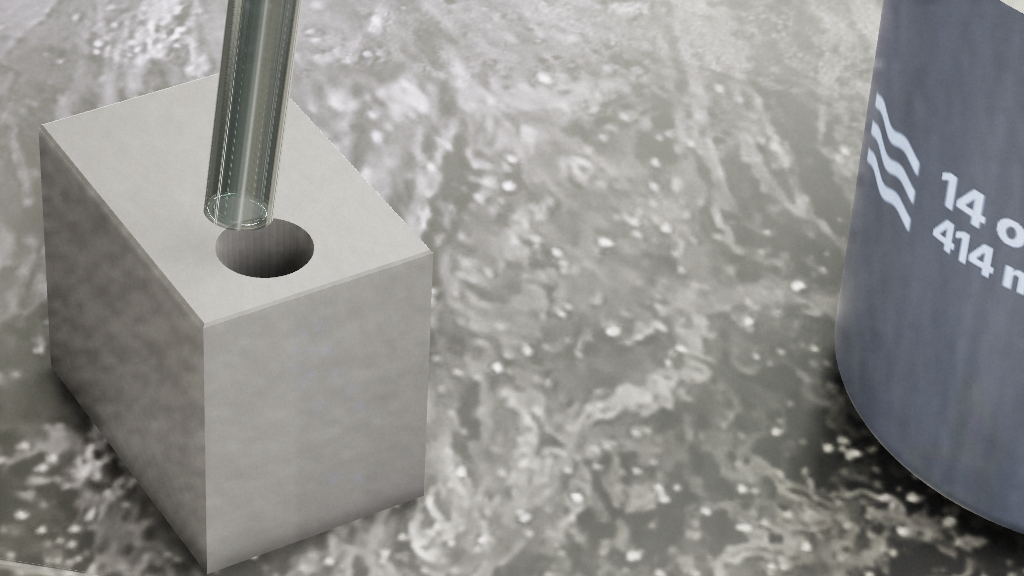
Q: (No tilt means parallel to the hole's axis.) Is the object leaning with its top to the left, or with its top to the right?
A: Top to the right

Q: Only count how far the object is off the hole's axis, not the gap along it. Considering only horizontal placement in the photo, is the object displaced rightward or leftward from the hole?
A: It's displaced leftward.

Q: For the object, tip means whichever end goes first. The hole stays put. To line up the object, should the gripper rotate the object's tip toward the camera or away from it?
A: Rotate the tip 5° away from the camera.

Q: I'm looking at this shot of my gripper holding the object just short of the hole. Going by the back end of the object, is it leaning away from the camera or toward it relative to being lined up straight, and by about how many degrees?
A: Away from the camera, 5°

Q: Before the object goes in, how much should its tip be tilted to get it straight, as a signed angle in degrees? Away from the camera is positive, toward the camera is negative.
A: +5°
